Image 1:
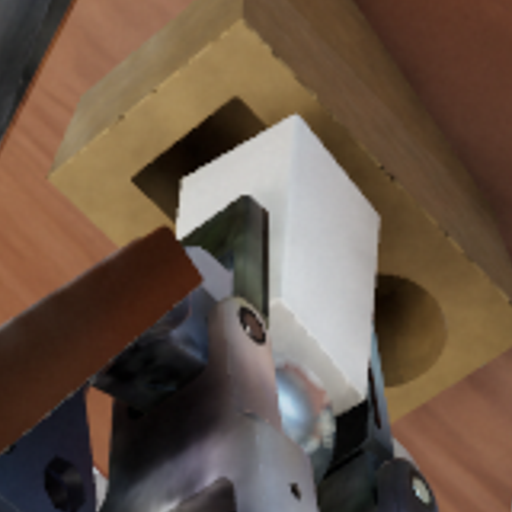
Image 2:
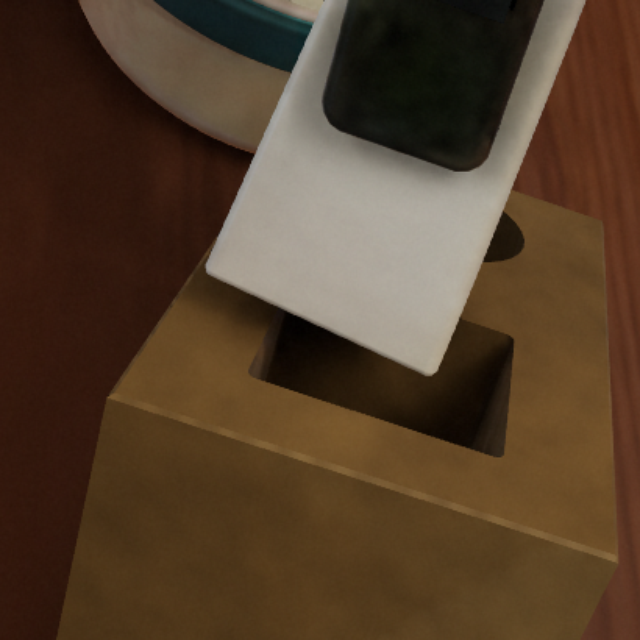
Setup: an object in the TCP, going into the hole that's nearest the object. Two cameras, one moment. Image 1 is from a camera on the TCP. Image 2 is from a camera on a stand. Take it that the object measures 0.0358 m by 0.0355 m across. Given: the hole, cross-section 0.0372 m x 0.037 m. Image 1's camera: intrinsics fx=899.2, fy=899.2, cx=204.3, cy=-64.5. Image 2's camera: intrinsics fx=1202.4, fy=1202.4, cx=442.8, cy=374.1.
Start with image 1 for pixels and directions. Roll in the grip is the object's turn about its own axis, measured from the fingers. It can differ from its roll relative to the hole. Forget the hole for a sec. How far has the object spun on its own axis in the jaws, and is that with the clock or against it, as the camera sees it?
5.3 degrees with the clock
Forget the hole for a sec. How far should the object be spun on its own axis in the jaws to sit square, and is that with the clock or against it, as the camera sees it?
5.3 degrees against the clock
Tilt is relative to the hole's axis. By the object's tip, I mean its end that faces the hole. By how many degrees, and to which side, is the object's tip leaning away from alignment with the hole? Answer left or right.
3.4 degrees, right
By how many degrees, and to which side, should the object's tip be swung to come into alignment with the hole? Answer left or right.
3.4 degrees, left
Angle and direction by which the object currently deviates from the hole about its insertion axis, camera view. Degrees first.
5.5° clockwise
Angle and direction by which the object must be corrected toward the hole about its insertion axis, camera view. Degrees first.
5.5° counterclockwise
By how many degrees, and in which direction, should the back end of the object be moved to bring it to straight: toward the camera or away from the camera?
2.9°, toward the camera
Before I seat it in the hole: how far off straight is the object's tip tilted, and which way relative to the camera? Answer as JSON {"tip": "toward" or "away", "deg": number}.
{"tip": "toward", "deg": 2.9}
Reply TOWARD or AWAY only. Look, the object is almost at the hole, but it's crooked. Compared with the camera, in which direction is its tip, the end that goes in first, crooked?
TOWARD
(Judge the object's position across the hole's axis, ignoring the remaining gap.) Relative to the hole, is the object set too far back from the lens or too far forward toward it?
Too far forward toward the lens, 1.3 mm.
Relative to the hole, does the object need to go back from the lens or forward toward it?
Back from the lens, 1.3 mm.
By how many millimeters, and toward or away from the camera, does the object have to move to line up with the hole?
1.3 mm away from the camera.
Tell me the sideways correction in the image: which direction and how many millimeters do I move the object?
Left, 12.4 mm
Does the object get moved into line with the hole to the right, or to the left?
left
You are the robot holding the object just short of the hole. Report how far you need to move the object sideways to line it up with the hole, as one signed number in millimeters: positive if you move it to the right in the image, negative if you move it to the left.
-12.4 mm
